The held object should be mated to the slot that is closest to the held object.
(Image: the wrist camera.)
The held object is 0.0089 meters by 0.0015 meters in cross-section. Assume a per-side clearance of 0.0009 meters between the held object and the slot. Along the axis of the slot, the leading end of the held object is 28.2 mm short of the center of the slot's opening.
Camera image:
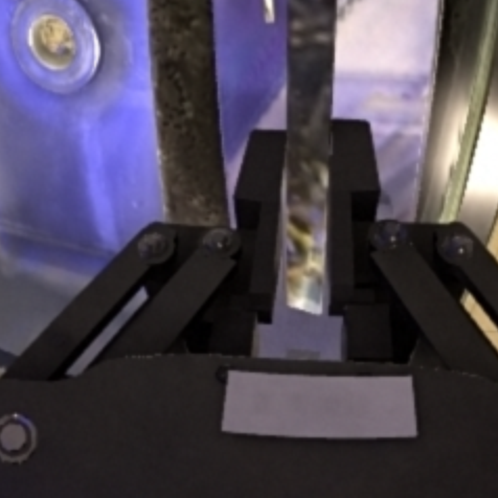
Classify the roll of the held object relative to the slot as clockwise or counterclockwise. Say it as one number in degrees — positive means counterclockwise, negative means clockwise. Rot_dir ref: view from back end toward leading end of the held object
-14
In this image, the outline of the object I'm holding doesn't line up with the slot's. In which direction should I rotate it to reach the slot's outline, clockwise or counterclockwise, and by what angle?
Counterclockwise, 14°.
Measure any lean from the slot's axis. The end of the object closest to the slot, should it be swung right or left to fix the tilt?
It should be swung right.
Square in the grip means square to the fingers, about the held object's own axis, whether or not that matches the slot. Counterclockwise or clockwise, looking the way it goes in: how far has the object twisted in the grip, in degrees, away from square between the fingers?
clockwise, 20 degrees
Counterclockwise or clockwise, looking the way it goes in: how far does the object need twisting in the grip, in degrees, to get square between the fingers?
counterclockwise, 20 degrees
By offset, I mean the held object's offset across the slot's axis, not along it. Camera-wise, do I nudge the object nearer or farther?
farther
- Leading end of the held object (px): (304, 308)
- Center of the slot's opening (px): (302, 354)
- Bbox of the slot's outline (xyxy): [283, 348, 320, 360]
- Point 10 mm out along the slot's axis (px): (300, 334)
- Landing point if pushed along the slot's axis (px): (307, 370)
